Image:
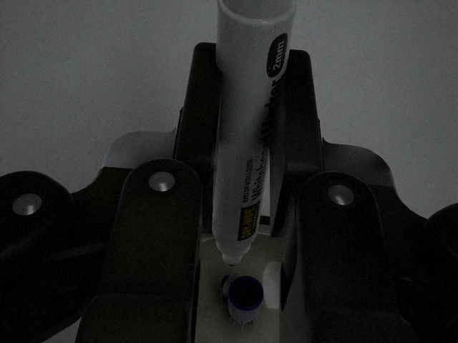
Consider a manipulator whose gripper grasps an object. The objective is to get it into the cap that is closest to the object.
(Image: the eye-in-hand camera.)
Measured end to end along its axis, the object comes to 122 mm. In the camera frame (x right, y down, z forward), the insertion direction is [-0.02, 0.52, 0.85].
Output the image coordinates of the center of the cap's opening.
[246, 292]
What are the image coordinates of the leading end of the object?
[231, 264]
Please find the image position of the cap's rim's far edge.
[247, 278]
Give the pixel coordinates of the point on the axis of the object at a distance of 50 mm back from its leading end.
[238, 193]
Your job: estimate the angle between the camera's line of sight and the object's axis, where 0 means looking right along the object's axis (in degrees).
24 degrees
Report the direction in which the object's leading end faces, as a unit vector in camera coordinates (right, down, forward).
[-0.04, 0.58, 0.81]
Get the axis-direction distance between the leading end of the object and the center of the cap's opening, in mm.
33 mm
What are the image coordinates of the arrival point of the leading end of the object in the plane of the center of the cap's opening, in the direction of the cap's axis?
[229, 290]
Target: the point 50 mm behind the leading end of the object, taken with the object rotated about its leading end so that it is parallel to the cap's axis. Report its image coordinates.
[235, 204]
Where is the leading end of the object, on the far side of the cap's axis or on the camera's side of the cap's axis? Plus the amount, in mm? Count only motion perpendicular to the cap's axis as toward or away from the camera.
0 mm
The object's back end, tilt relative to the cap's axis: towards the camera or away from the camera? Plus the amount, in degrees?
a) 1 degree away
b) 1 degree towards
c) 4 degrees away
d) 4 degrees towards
c
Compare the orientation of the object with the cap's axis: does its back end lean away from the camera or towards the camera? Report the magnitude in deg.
Away, 4 degrees
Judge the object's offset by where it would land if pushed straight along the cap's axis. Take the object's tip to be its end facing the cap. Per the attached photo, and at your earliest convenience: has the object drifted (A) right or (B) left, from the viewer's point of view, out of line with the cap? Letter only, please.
B
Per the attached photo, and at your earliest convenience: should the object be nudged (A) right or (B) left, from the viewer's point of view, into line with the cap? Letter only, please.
A
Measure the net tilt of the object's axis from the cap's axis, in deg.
4 degrees
